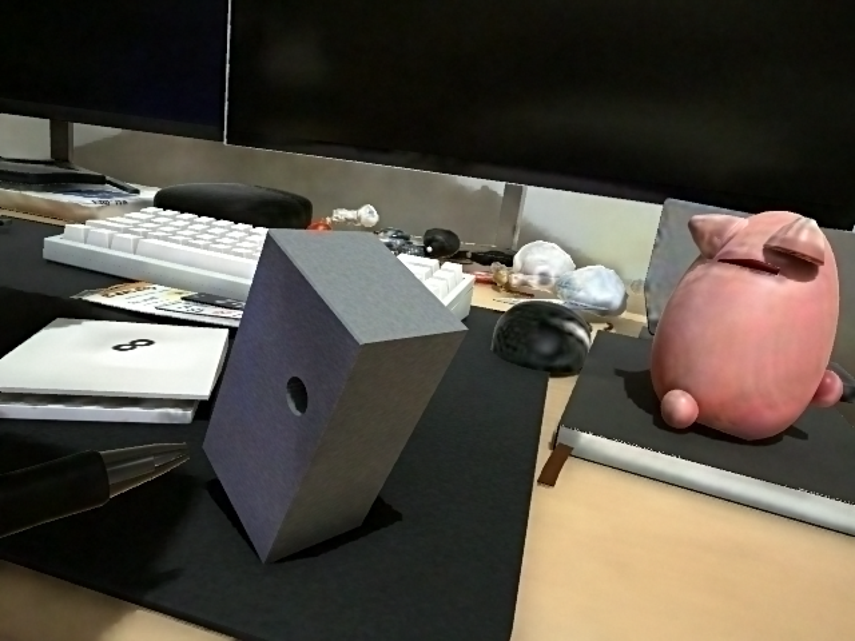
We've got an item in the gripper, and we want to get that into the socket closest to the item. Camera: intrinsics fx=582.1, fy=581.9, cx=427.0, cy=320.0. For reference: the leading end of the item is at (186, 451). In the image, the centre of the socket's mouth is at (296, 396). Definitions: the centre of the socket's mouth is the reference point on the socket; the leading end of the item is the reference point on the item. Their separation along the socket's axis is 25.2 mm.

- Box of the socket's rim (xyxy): [286, 376, 307, 415]
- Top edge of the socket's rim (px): (292, 376)
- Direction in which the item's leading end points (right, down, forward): [0.73, -0.14, 0.67]
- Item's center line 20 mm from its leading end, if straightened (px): (85, 475)
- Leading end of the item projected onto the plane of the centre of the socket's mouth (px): (287, 427)
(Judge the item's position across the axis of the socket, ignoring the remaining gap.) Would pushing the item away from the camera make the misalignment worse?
Yes
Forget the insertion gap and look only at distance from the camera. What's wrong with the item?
Too far from the camera.
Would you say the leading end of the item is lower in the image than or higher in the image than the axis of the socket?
Lower
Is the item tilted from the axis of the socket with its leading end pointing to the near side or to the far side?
Near side
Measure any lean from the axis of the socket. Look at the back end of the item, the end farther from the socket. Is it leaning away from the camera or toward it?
Away
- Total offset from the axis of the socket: 10.1 mm
